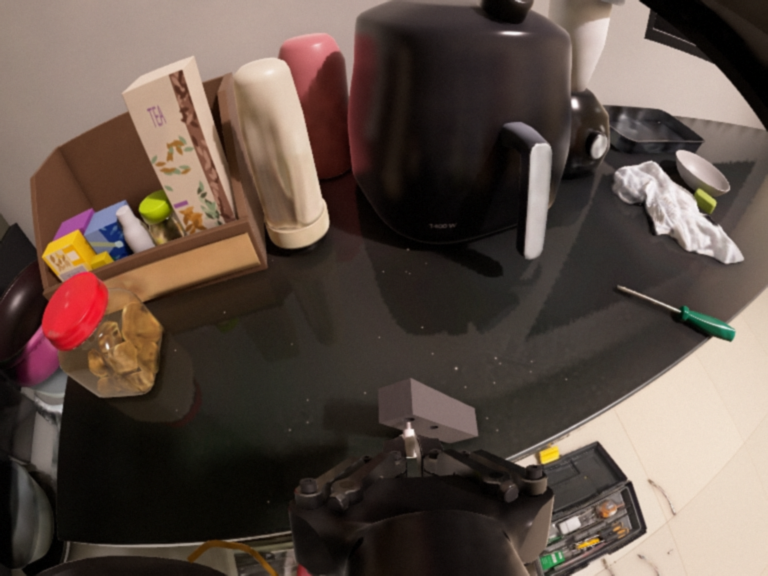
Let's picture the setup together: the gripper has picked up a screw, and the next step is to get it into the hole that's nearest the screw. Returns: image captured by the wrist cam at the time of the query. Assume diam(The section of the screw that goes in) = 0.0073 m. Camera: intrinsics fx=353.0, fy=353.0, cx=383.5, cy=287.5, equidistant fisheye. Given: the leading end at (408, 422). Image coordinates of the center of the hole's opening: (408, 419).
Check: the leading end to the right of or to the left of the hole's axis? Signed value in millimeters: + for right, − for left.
-0.3

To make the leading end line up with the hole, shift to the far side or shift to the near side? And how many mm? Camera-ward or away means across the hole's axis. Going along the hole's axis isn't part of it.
Unclear from this view: probably between 7.0 mm to the near side and 3.0 mm to the far side. A closer look or another angle would help.

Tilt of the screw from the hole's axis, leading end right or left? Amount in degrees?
0 degrees

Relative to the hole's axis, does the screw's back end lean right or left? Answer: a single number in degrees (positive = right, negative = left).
0

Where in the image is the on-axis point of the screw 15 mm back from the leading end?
(409, 444)

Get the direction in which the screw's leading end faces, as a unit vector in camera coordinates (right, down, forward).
[-0.03, -0.87, 0.50]

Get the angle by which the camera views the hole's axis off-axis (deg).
73

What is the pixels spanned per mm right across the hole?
1.5

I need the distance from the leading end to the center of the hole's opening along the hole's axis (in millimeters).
1.5

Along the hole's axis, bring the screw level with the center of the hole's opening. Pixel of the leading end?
(407, 419)
